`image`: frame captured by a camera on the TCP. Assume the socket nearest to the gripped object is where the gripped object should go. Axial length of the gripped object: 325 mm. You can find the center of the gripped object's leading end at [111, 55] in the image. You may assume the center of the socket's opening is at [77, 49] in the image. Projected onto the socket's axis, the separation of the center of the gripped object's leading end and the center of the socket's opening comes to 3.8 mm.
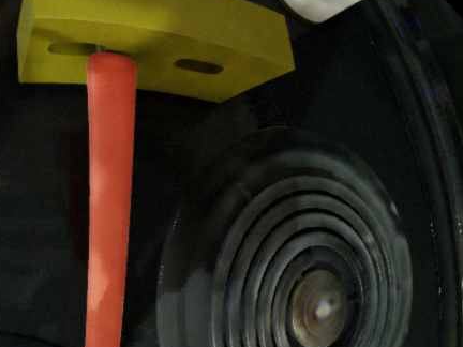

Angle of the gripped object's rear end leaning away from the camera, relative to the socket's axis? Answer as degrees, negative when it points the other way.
0

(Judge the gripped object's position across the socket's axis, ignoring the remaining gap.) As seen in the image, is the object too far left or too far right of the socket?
Too far right

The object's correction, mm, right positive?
-13 mm

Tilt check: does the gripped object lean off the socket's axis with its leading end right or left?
Right

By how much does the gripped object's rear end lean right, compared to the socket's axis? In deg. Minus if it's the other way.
-4

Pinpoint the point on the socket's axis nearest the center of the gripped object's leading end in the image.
[77, 56]

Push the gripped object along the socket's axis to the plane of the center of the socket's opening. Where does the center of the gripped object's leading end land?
[110, 47]

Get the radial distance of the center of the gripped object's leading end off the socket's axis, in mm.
13 mm
